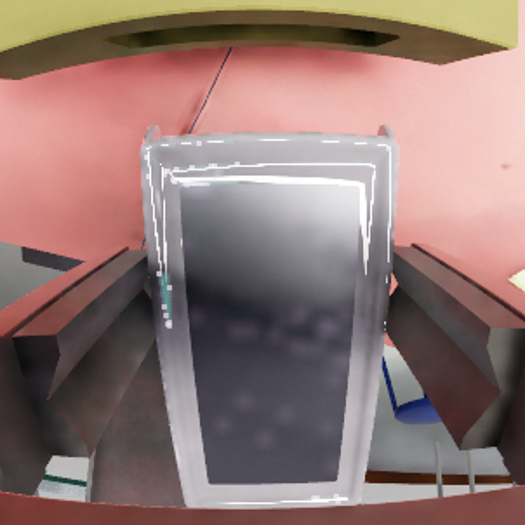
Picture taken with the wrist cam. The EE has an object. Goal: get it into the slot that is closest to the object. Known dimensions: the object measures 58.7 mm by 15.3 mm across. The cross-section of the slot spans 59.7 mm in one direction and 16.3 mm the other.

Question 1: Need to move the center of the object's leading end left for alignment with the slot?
Yes
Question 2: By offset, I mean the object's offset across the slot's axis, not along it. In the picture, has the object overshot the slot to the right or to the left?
It has overshot to the right.
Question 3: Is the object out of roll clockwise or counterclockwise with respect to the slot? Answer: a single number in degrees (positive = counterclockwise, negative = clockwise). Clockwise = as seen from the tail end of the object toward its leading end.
-1
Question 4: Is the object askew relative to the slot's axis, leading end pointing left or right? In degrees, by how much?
Left, 1°
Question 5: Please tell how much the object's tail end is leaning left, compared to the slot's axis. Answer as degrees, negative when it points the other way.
-1
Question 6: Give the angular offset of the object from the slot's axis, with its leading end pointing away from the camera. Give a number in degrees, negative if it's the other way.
6
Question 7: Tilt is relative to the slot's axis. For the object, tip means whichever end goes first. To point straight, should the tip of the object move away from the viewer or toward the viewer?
toward
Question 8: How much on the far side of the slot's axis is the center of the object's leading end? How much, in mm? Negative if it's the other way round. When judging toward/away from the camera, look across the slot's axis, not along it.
8.3
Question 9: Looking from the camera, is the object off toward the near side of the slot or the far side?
Far side
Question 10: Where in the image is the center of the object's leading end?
(269, 118)
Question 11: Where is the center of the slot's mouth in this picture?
(250, 32)
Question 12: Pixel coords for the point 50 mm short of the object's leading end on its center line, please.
(270, 317)
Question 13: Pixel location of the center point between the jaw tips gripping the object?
(270, 278)
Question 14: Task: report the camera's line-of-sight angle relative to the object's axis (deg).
83°
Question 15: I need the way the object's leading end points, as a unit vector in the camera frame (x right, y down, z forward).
[0.00, -0.89, -0.45]
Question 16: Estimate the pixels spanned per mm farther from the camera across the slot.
1.0
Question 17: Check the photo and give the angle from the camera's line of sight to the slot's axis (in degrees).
77°
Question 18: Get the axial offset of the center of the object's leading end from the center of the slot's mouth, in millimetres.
19.5 mm
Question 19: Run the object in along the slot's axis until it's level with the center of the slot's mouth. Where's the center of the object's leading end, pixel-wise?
(271, 40)
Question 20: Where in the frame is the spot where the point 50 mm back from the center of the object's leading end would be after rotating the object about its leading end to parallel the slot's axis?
(267, 310)
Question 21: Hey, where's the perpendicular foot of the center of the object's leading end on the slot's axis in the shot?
(249, 118)
